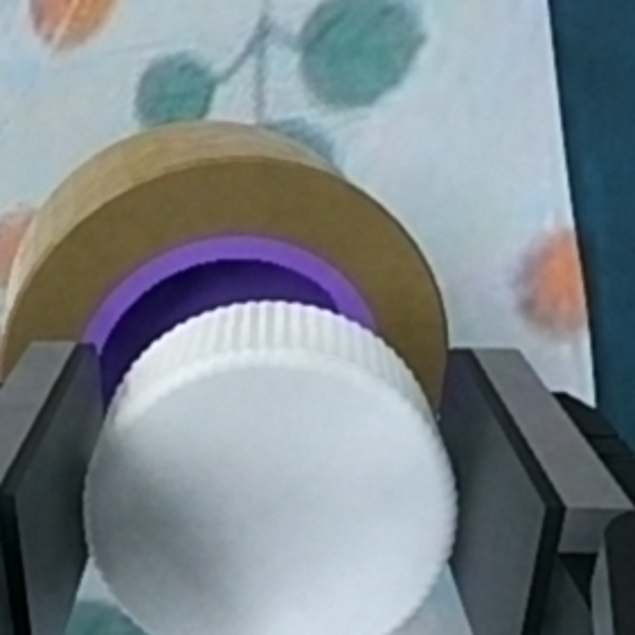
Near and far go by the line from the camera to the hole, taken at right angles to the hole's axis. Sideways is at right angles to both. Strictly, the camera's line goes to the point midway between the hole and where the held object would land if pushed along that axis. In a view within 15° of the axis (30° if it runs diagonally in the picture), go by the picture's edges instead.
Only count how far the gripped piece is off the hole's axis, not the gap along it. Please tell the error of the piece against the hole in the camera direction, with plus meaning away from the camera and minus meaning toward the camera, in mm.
-4 mm
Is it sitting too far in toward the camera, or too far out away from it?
Too far in toward the camera
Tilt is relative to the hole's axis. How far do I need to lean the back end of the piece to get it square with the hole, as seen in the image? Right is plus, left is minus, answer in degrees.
10°
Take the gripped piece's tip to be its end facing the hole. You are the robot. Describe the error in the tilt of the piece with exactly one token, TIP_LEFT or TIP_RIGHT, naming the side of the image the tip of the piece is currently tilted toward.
TIP_RIGHT
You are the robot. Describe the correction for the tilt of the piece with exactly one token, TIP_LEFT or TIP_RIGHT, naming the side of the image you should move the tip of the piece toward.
TIP_LEFT
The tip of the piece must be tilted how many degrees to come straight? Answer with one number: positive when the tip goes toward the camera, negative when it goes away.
+7°
